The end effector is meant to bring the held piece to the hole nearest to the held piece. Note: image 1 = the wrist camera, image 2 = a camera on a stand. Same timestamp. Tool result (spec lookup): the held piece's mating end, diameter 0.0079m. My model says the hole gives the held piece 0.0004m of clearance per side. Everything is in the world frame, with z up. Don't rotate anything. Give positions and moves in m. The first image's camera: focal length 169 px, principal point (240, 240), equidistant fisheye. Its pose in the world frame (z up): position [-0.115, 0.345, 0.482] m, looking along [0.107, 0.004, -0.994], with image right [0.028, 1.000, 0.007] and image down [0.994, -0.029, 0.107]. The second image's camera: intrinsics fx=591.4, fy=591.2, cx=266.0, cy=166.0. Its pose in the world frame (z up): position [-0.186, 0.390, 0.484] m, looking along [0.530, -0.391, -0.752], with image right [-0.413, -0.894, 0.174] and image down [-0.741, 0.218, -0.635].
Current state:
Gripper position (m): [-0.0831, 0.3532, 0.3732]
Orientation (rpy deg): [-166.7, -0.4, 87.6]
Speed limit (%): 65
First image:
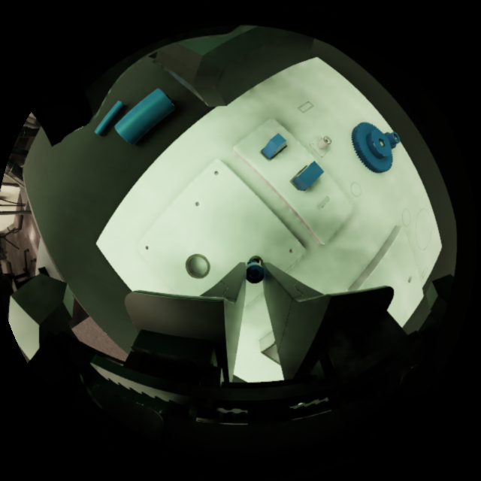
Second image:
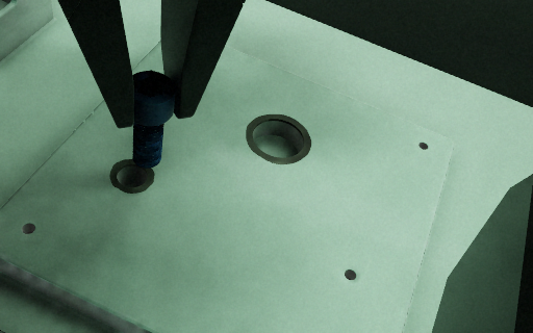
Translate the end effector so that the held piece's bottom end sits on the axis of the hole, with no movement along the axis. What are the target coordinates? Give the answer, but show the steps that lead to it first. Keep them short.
Now at [-0.0831, 0.3532, 0.3732]
Move by [0.0016, 0.0038, 0.0000]
x: -0.0831 + 0.0016 = -0.0815
y: 0.3532 + 0.0038 = 0.3570
z: 0.3732 + 0.0000 = 0.3732
Answer: [-0.0815, 0.3570, 0.3732]

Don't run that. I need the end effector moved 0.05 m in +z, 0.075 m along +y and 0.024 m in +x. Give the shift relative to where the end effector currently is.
[0.0240, 0.0750, 0.0500]
